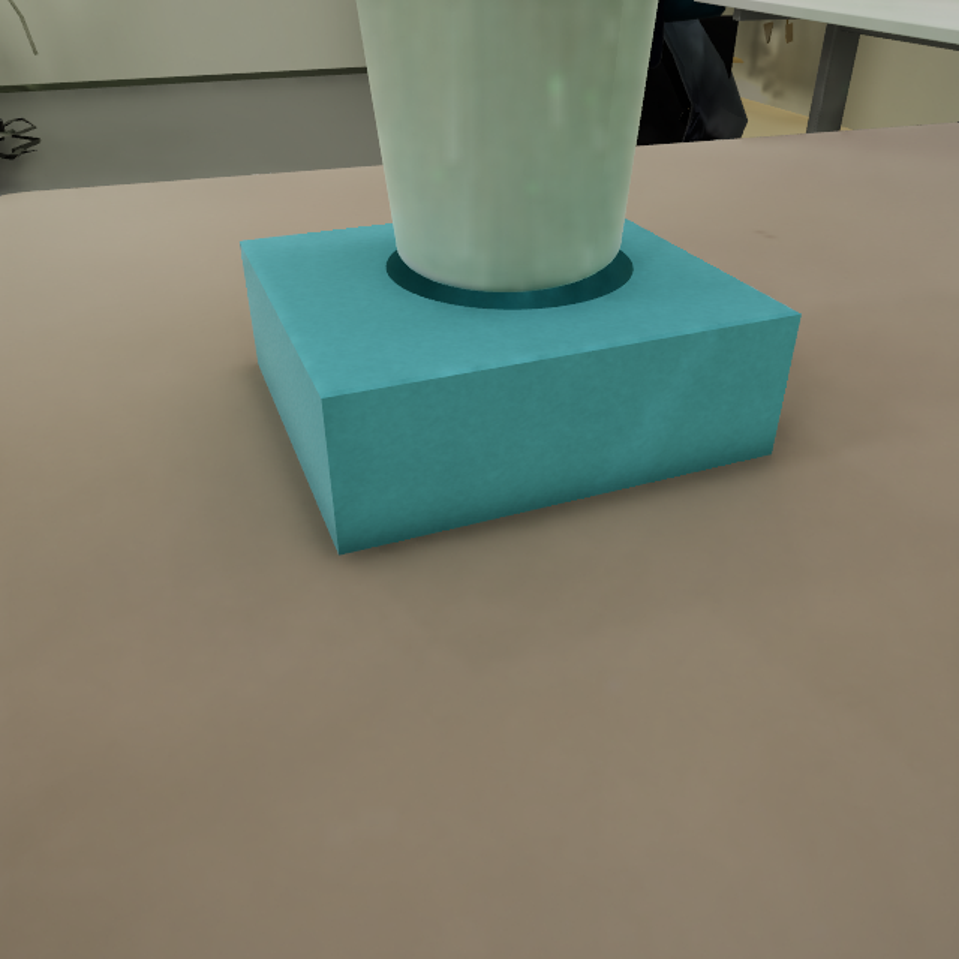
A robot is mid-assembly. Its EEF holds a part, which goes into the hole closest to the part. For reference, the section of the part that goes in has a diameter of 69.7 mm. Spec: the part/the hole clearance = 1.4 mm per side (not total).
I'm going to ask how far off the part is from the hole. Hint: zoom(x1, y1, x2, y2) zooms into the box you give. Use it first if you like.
zoom(320, 0, 810, 490)
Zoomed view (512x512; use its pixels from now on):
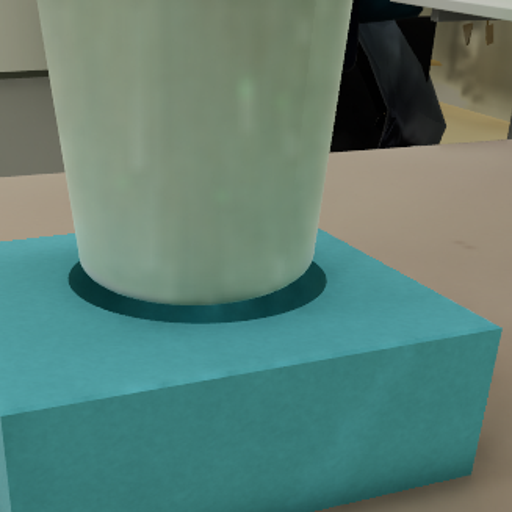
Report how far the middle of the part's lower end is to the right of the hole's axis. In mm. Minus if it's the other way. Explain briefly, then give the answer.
Bottom at [196, 258], hole at [196, 274]
Gap along the axis ≈ 4.6 mm
Pushed straight in, it lands at [195, 273]
Its miss has a component of 1.1 px left
Scale that way ≈ 3.54 px/mm
Offset = 1.1 / 3.54 = 0.3 mm
Answer: -0.3
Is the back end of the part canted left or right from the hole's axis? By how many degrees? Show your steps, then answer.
Bottom at [196, 258]
50 mm back along its center line: [194, 64]
If it were straight, that would be at [199, 61]
The difference has a component of 4.5 px left
At about 4.03 px/mm, that's 4.5 / 4.03 = 1.1 mm
Its back end leans asin(1.1 / 50) = 1° that way, so its bottom points right
Answer: Left, 1°
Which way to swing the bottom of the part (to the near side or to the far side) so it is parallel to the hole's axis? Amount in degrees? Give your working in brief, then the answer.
If it were straight, the part would be seen about 72° from end-on
It's seen about 67° from end-on
Its back end leans 72 - 67 = 5° to the near side, so its bottom points to the far side
Answer: Near side, 5°
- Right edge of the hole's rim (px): [325, 275]
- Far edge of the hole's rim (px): [197, 236]
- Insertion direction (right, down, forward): [0.00, 0.84, 0.55]
